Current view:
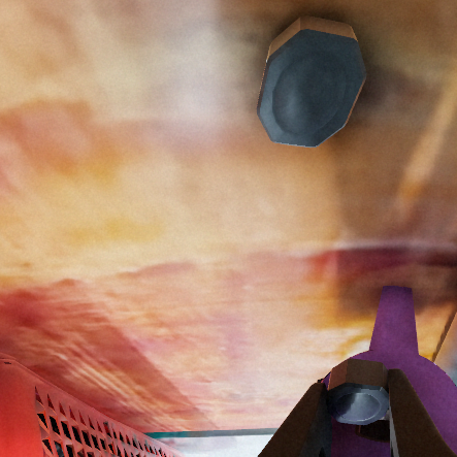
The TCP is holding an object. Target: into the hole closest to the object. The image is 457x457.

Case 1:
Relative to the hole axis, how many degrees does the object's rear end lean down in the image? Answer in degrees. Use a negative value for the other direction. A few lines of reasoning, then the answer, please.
Leading end at [352, 413]
20 mm back along its center line: [363, 377]
If it were straight, that would be at [350, 392]
The difference has a component of 15.2 px up in the image
At about 4.52 px/mm, that's 15.2 / 4.52 = 3.4 mm
Its rear end leans asin(3.4 / 20) = 10° that way, so its leading end points down in the image
=> -10

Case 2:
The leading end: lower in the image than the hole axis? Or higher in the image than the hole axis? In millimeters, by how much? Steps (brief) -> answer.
Leading end at [352, 413], hole at [388, 425]
Gap along the axis ≈ 3.9 mm
Pushed straight in, it lands at [353, 416]
Its miss has a component of 9.6 px up in the image
Scale that way ≈ 3.7 px/mm
Offset = 9.6 / 3.7 = 2.6 mm
=> 2.6 mm higher

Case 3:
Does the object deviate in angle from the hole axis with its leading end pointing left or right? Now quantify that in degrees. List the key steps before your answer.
Leading end at [352, 413]
20 mm back along its center line: [363, 377]
If it were straight, that would be at [350, 392]
The difference has a component of 12.9 px right
At about 4.71 px/mm, that's 12.9 / 4.71 = 2.7 mm
Its rear end leans asin(2.7 / 20) = 8° that way, so its leading end points left
=> 8 deg left
